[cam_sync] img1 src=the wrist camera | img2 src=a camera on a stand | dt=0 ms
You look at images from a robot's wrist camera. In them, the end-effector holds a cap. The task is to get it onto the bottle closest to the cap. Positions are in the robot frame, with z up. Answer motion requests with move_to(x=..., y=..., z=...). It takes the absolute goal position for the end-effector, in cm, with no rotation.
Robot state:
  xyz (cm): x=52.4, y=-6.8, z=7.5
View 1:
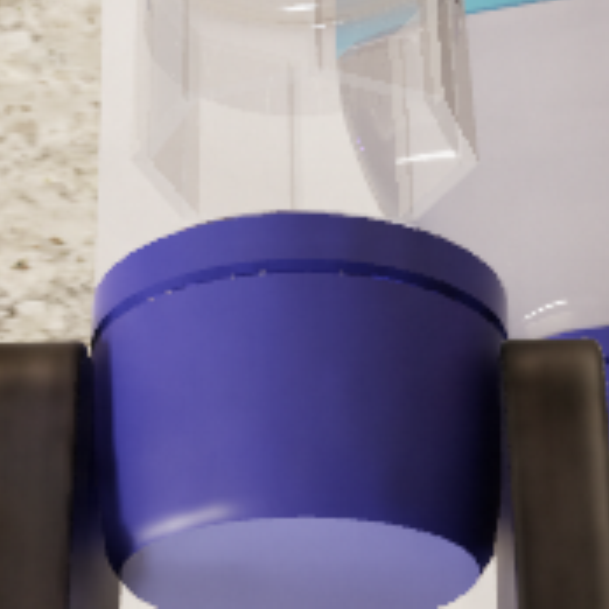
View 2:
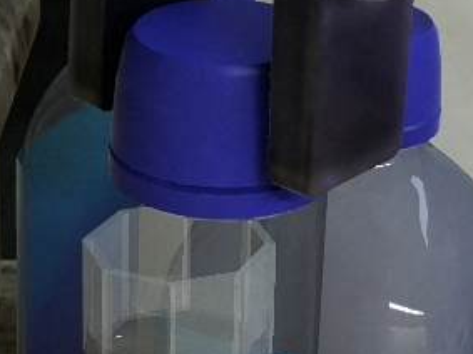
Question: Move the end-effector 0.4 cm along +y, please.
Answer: move_to(x=52.4, y=-6.4, z=7.5)

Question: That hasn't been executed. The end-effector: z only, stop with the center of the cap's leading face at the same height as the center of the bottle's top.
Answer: move_to(x=52.4, y=-6.8, z=6.7)
